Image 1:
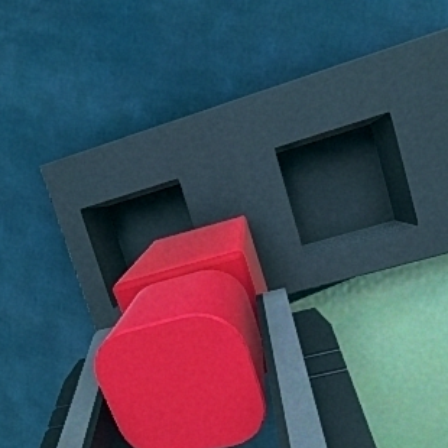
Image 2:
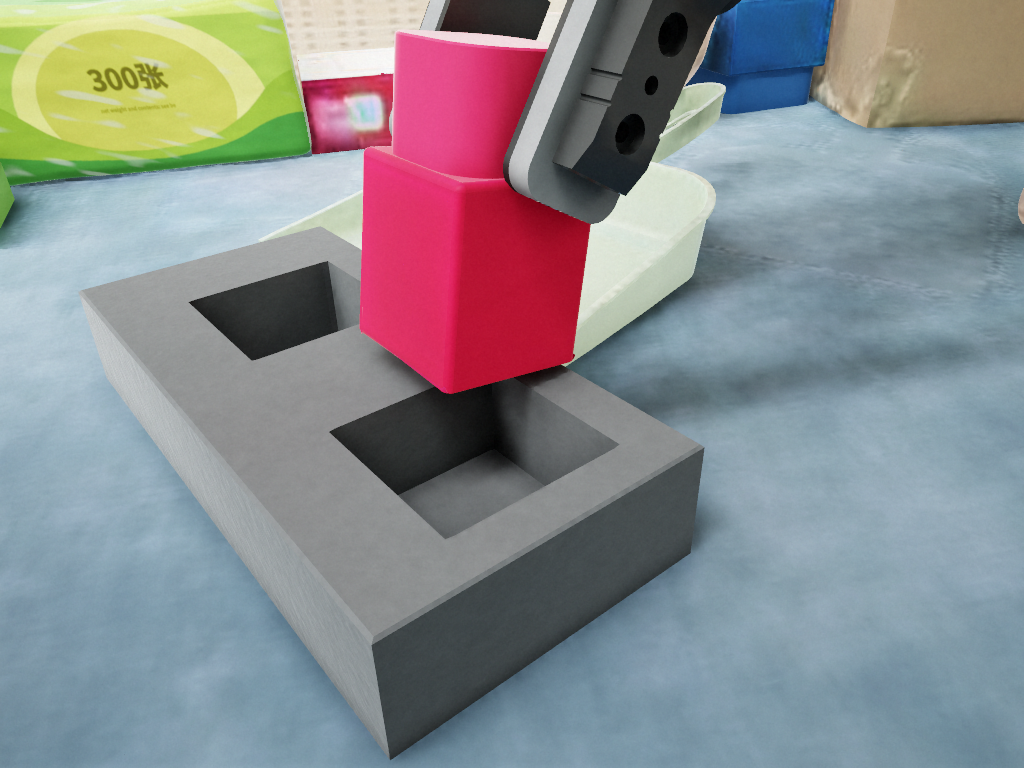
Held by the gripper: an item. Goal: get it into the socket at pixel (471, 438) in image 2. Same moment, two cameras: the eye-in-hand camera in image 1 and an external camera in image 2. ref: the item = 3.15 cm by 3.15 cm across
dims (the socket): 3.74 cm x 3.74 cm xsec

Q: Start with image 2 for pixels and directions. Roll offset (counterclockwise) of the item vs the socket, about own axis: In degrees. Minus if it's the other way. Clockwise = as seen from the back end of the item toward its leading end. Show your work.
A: Across its leading end, its midline runs from (399, 362) to (525, 333)
Matched to the socket, that would run from (399, 362) to (525, 333)
So it's rolled about 0°
Answer: 0
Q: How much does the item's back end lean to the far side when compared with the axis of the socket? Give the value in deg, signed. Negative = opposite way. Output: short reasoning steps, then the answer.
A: If it were straight, the item would be seen about 61° from end-on
It's seen about 66° from end-on
Its back end leans 66 - 61 = 5° to the far side, so its leading end points to the near side
Answer: 5
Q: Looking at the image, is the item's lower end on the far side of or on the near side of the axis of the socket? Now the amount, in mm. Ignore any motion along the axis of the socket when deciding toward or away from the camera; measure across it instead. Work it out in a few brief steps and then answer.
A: Image 2: leading end at (466, 347), socket at (471, 438)
Image 1: leading end at (212, 272), socket at (144, 245)
Let g be the gap along the axis, d the offset away from image 2's camera, and s the offset to the right in image 2
s ≈ -0.1 mm
In image 2 it looks 18.5 mm out along the axis: 0.81 g + 0.58 d = 18.5
In image 1 it looks -16.2 mm out along the axis: 0.37 g - 0.68 d + 0.63 s = -16.2
Solving: g = 4.2 mm, d = 26.0 mm
Answer: 26.0 mm to the far side
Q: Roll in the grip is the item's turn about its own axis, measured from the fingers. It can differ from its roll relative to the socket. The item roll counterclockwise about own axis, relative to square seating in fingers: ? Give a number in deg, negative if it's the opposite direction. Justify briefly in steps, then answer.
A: Across its leading end, its midline runs from (399, 362) to (525, 333)
Square in the fingers, that would run from (398, 361) to (526, 334)
So it's rolled about 1° counterclockwise
Answer: 1
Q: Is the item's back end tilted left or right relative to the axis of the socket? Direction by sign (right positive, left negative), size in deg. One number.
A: 7
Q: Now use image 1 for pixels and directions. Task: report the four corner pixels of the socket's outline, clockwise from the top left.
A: (79, 209), (178, 178), (210, 282), (112, 308)
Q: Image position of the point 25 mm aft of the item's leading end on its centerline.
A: (203, 306)
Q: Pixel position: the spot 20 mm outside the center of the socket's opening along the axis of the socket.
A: (121, 256)
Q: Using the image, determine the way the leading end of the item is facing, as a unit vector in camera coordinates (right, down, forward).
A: [0.05, -0.26, 0.97]
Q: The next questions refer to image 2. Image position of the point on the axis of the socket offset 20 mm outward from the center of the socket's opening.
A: (466, 339)
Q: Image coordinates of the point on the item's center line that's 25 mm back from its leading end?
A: (475, 226)
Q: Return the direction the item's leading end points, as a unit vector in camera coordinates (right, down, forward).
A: [-0.09, 0.89, 0.44]
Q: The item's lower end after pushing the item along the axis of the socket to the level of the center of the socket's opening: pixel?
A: (467, 364)
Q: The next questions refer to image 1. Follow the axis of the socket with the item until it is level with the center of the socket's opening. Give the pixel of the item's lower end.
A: (214, 269)
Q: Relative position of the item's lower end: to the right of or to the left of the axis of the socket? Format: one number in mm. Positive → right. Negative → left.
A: 24.7
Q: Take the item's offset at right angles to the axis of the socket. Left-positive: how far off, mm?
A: -24.7 mm
